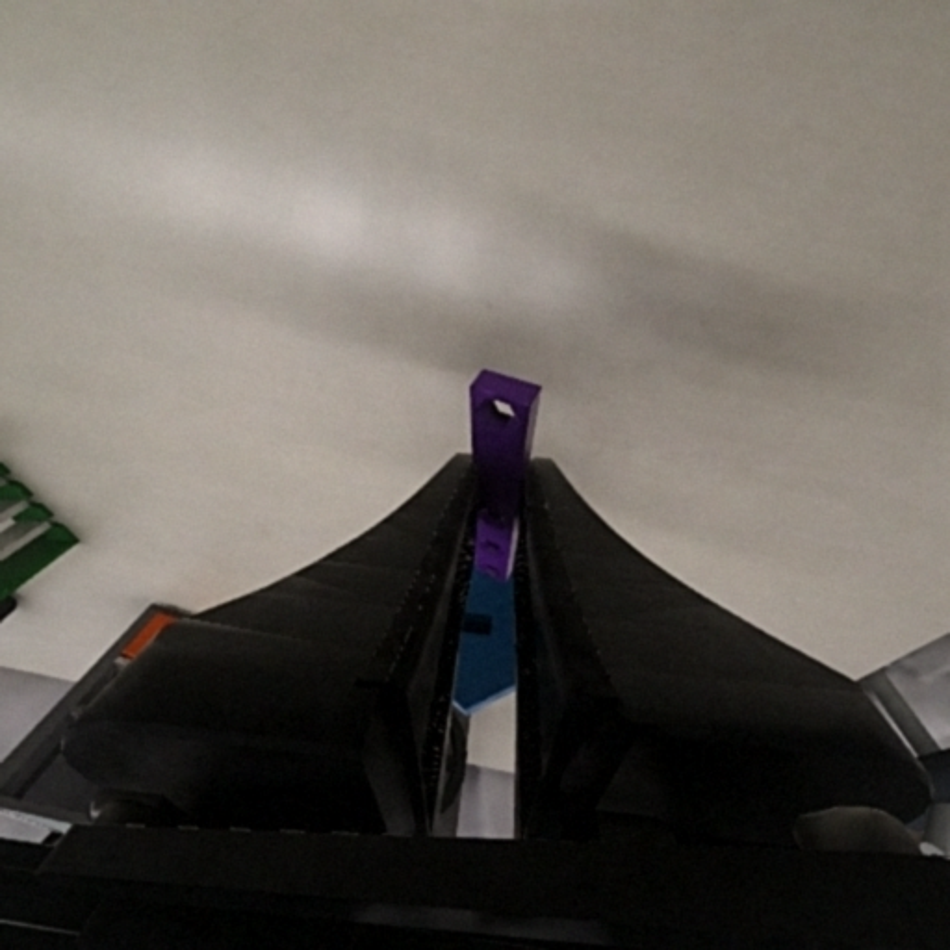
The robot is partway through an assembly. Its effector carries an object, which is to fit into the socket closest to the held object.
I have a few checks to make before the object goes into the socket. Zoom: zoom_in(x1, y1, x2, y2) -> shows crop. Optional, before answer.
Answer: zoom_in(410, 490, 600, 680)
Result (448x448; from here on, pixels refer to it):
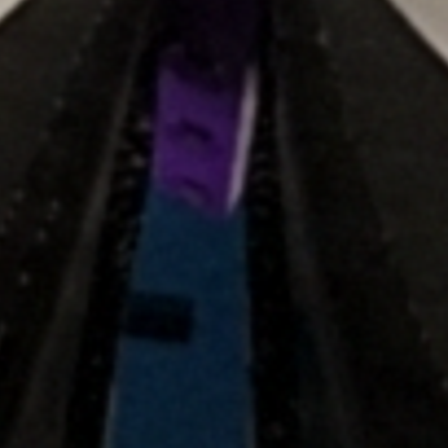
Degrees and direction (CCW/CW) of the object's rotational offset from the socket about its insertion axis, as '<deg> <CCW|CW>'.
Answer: 20.2 CW
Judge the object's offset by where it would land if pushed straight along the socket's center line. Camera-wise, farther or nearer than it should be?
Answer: Farther
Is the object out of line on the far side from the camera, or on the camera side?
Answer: On the far side from the camera, 8.9 mm.
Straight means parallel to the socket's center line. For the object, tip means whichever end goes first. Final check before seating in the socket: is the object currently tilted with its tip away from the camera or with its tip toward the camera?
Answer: It is tilted with its tip 1.7° away from the camera.
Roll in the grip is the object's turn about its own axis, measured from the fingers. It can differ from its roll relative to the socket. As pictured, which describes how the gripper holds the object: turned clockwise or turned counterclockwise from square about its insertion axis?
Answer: It's held turned clockwise from square.
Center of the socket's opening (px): (152, 315)
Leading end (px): (198, 189)
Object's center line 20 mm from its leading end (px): (202, 131)
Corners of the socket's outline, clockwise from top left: (117, 288), (193, 297), (189, 344), (110, 335)
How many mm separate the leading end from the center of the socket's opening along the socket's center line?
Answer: Unclear from this far: probably 29 to 46 mm. A closer look would help.
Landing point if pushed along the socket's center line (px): (197, 264)
